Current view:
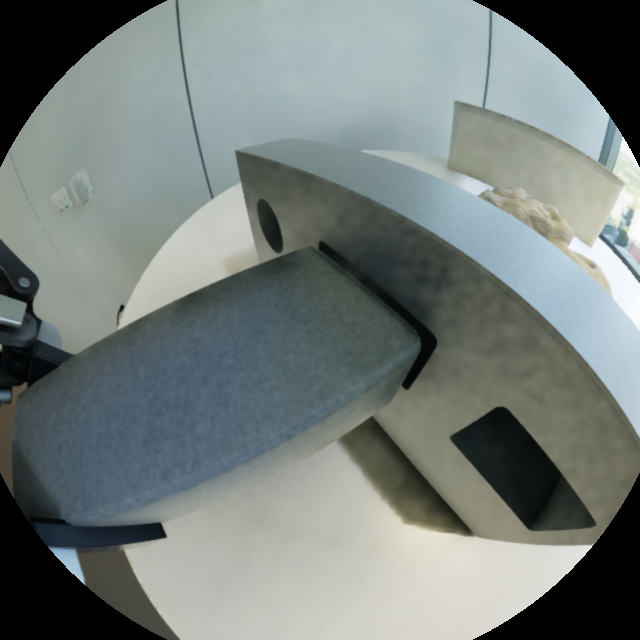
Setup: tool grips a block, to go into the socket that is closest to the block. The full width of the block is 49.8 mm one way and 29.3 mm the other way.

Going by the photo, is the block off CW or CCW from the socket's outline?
It's off 2° CCW.
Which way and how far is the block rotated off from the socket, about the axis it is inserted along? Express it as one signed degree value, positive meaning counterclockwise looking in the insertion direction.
+2°
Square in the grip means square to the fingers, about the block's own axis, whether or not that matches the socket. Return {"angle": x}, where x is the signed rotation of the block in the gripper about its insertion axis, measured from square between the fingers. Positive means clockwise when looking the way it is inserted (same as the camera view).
{"angle": -2}
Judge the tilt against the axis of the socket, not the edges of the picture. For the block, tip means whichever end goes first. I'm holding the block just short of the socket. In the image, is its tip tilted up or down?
Down
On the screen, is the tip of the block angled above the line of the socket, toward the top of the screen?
No
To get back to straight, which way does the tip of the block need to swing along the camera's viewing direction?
Toward the camera
